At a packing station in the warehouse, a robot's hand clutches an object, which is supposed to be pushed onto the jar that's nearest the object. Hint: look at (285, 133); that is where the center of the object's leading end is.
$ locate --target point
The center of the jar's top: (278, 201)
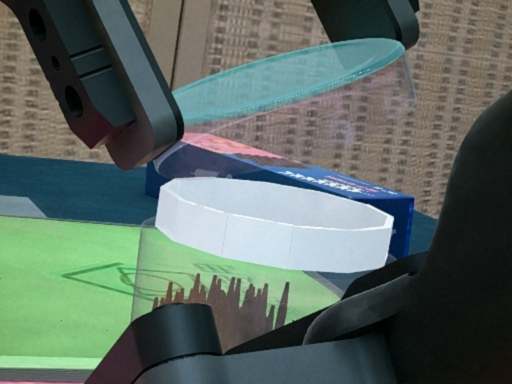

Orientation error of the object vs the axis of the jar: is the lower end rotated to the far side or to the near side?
Far side
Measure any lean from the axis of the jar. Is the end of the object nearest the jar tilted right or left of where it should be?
right
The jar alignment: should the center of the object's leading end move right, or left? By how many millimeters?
0.7 mm right
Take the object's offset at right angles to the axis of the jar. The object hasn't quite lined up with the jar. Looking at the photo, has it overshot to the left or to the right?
It has overshot to the left.
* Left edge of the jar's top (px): (162, 183)
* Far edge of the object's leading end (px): (284, 107)
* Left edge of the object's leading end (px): (157, 166)
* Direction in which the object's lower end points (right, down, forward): [0.26, 0.93, 0.24]
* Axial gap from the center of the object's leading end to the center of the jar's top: 14.0 mm
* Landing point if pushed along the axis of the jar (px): (275, 200)
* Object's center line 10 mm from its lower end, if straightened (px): (293, 84)
